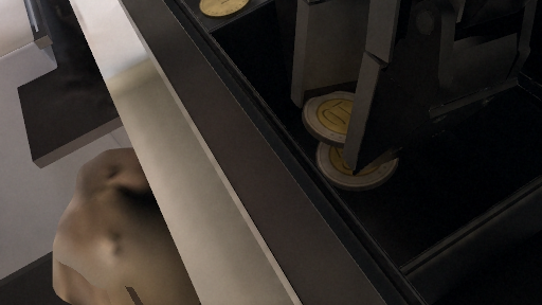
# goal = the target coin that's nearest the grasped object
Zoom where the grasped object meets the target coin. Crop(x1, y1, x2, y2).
crop(230, 60, 400, 230)
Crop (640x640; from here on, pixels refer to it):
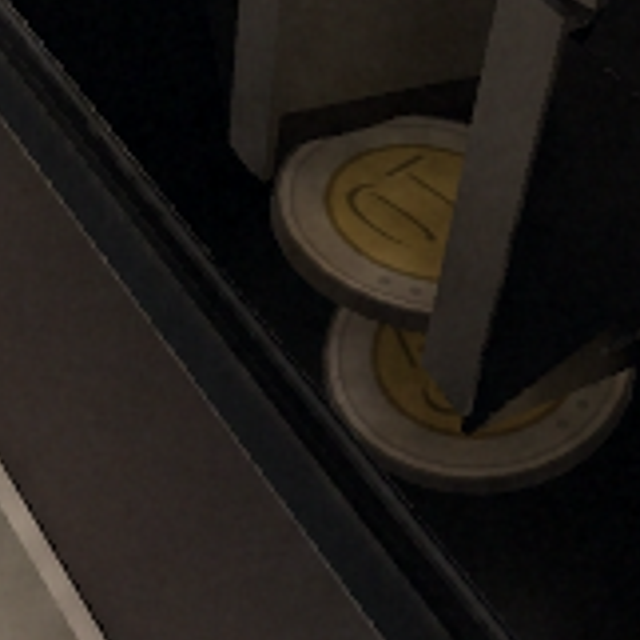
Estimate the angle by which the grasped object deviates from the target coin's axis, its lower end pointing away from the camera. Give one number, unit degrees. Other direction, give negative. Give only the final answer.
-10
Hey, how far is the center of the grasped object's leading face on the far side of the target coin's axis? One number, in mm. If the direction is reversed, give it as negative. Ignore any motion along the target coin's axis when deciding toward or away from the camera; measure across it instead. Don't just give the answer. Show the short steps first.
Lower end at [426, 226], target coin at [476, 349]
Gap along the axis ≈ 9.5 mm
Pushed straight on, it lands at [433, 295]
Its miss has a component of 56.6 px away from the camera
Scale that way ≈ 9.1 px/mm
Offset = 56.6 / 9.1 = 6.2 mm
Final answer: +6.2
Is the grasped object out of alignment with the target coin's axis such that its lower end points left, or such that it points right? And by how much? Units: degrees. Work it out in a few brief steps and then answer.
Lower end at [426, 226]
10 mm back along its center line: [451, 131]
If it were straight, that would be at [419, 146]
The difference has a component of 33.3 px right
At about 12.64 px/mm, that's 33.3 / 12.64 = 2.6 mm
Its upper end leans asin(2.6 / 10) = 15° that way, so its lower end points left
Final answer: left, 15 deg
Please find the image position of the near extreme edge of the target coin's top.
[487, 482]
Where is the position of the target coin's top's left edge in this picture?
[321, 360]
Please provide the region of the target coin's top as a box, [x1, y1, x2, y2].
[322, 229, 636, 481]
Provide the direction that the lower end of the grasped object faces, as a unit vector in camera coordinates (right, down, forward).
[-0.08, 0.71, 0.70]
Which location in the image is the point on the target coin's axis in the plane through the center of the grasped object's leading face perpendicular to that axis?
[471, 281]
